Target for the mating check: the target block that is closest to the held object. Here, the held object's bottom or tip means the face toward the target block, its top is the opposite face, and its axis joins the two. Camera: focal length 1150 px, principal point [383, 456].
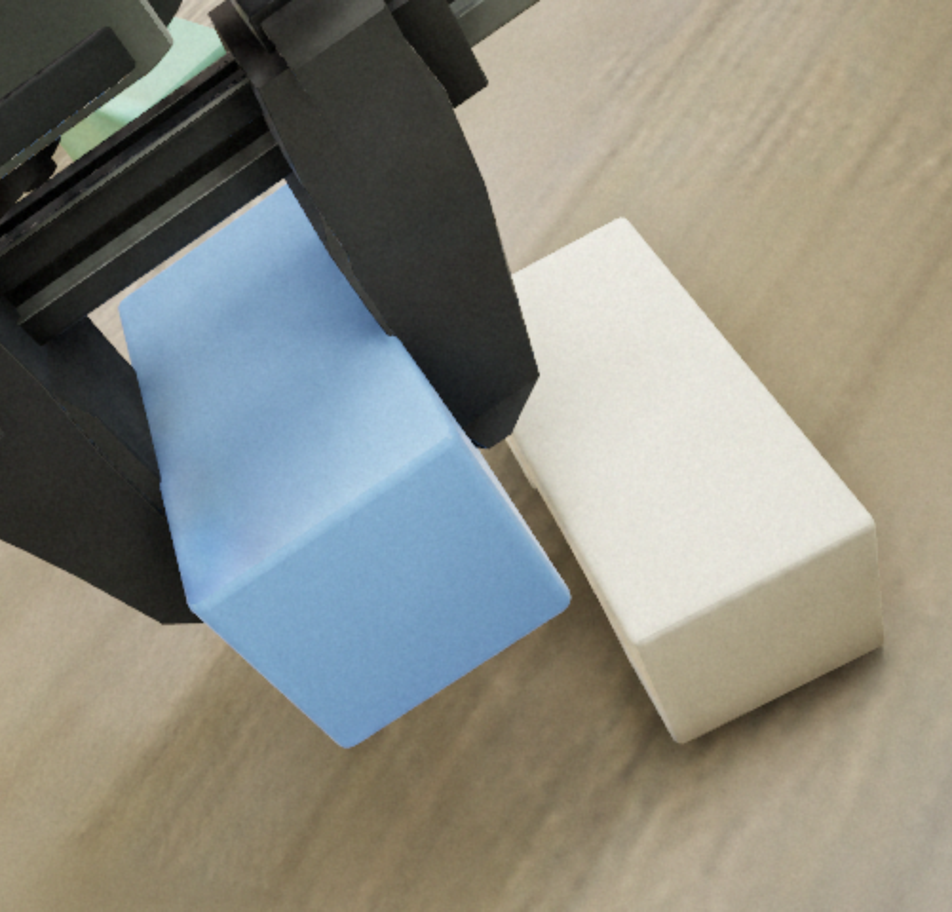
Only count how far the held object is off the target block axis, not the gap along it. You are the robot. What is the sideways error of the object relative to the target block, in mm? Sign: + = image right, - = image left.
-34 mm

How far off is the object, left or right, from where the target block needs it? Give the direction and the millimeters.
34 mm left

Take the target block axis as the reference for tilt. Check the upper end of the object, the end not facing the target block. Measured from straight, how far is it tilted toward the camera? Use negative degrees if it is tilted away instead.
-8.7°

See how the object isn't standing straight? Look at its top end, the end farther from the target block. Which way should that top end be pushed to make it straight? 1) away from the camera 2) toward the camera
2

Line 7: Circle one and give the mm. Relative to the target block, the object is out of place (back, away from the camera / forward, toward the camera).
Forward, toward the camera, 4 mm

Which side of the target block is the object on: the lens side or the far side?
the lens side

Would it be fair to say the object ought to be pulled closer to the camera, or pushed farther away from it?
pushed

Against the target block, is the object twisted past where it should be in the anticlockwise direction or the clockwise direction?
anticlockwise

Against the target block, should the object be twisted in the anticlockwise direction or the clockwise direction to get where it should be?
clockwise

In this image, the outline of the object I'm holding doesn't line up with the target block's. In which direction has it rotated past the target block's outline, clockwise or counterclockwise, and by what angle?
Counterclockwise, 3.8°.

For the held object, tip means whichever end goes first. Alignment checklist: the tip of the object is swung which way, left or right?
right

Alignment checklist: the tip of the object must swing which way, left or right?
left
